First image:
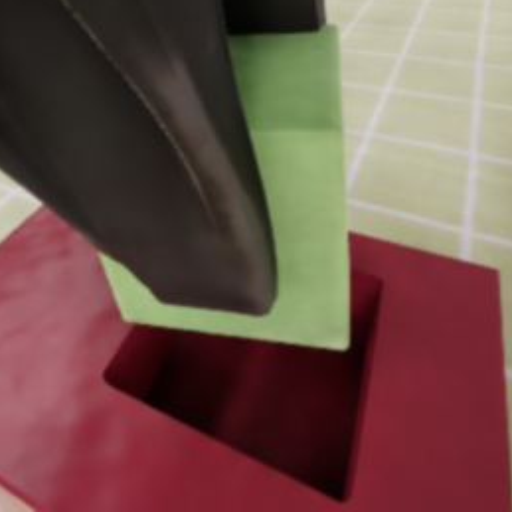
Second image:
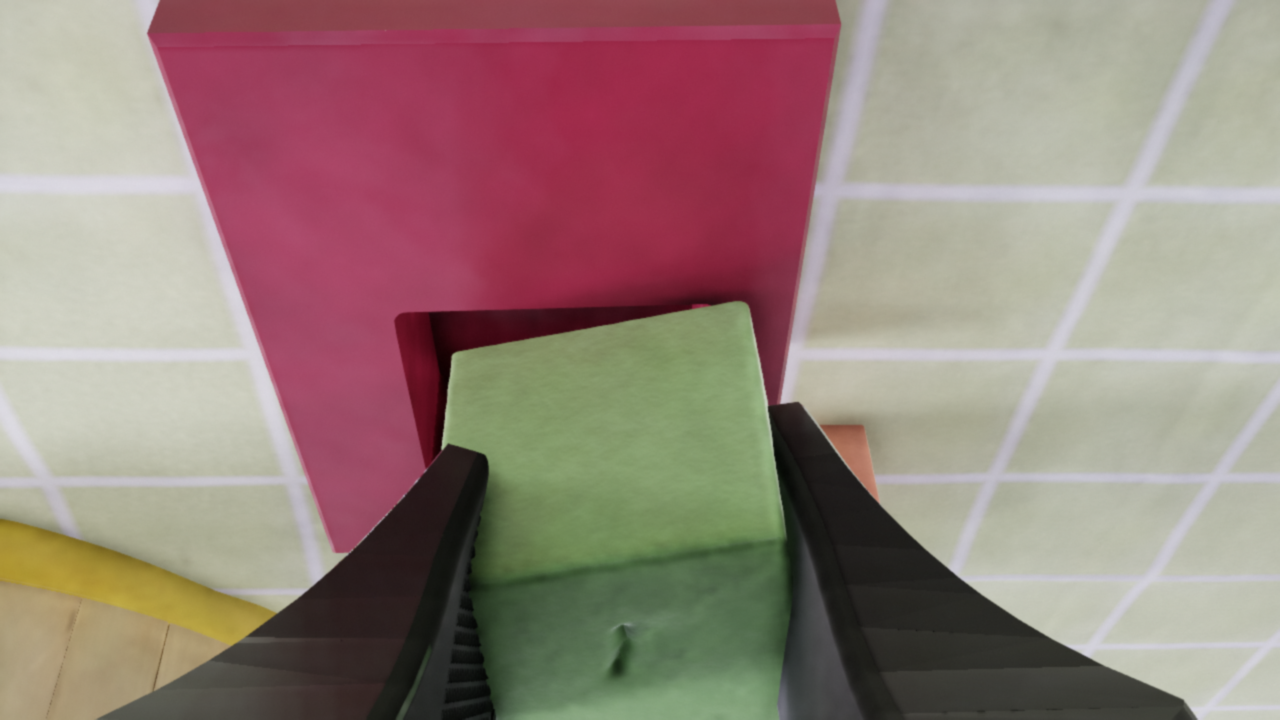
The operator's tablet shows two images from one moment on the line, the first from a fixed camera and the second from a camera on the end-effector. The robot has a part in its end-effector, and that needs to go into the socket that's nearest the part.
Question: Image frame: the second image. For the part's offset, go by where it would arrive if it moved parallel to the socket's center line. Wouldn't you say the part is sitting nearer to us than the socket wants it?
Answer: Yes

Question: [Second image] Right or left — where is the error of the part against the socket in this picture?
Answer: Right

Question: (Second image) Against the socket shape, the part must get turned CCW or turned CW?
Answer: CW

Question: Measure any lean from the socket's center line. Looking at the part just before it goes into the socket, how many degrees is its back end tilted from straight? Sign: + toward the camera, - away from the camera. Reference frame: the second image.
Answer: +5°
